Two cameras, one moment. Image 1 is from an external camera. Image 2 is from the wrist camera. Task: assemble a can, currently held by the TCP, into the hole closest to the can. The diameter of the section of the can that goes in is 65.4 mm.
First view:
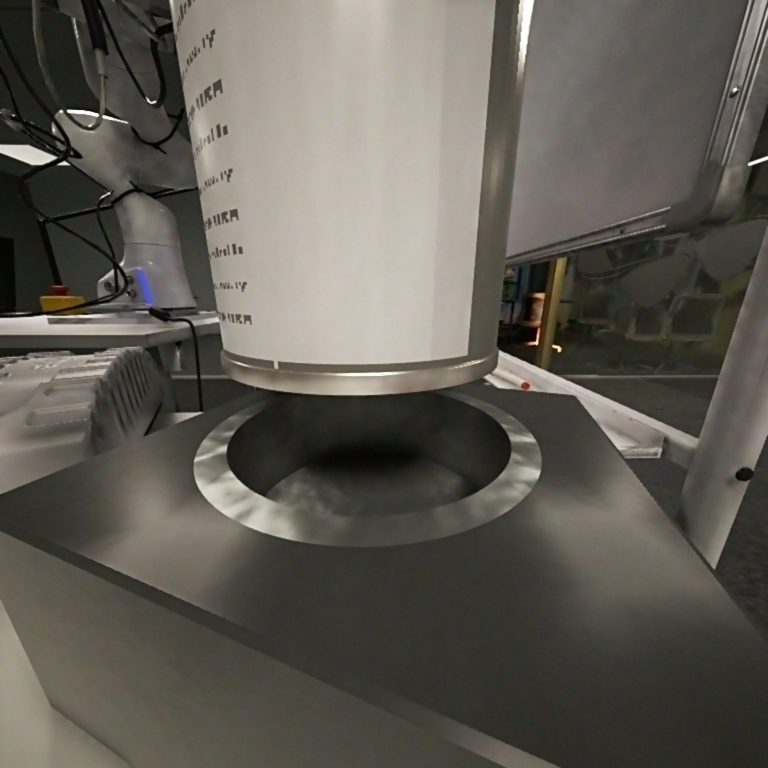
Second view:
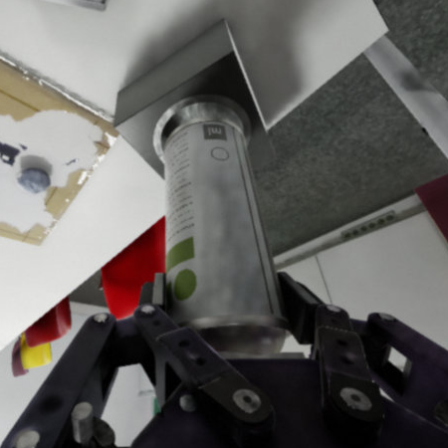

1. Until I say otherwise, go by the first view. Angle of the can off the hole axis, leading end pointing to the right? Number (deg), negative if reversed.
0
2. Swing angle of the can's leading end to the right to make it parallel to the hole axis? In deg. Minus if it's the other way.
0
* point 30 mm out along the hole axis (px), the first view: [370, 310]
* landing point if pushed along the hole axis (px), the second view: [202, 137]
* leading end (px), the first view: [363, 354]
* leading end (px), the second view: [204, 153]
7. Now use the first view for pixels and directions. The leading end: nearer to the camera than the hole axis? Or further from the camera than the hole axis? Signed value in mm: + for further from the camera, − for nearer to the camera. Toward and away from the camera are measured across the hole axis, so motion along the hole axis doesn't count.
2.9
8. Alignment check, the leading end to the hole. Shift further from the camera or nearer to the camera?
nearer
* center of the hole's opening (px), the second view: [201, 141]
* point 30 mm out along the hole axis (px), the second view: [205, 166]
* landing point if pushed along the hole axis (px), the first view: [364, 420]
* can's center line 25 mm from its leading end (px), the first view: [361, 250]
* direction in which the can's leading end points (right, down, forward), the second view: [-0.02, -0.85, 0.52]
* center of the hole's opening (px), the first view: [371, 425]
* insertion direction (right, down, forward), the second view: [-0.03, -0.85, 0.52]
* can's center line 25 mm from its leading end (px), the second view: [207, 176]
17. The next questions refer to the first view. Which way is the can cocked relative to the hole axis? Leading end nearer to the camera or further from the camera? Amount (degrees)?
0°
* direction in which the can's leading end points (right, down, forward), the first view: [0.00, 0.96, 0.29]
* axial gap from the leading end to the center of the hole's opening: 18.6 mm
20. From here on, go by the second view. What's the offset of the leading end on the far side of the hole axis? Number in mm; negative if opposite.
-3.3
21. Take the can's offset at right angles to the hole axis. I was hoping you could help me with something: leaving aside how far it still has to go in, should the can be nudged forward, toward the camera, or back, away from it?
back
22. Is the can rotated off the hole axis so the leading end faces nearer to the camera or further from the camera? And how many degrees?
0°
